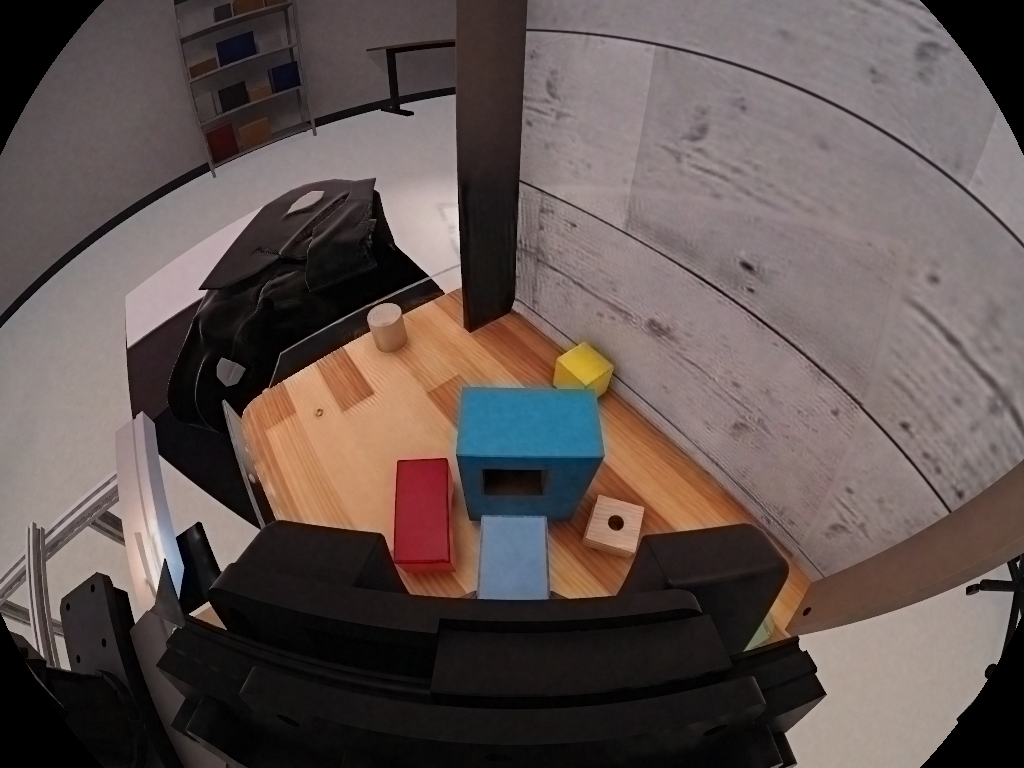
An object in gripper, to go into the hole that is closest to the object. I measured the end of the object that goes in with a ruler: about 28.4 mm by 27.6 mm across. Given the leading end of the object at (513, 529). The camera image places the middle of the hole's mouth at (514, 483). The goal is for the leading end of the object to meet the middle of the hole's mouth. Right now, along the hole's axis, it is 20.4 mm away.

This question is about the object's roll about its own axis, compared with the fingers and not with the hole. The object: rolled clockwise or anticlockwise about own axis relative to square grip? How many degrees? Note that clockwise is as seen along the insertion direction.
Clockwise, 1.0 deg
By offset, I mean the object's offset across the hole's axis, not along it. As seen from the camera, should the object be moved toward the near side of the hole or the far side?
near
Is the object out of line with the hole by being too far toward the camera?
No
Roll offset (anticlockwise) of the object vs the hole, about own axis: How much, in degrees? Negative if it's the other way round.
1.0
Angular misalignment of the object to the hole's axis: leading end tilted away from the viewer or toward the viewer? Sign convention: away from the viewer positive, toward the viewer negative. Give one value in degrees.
12.5
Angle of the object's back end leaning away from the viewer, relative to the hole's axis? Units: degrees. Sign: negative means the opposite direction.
-12.5
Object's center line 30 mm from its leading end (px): (513, 591)
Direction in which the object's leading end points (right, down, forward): [0.01, -0.63, 0.77]
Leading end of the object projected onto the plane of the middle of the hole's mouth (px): (513, 488)
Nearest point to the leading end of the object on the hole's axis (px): (514, 525)
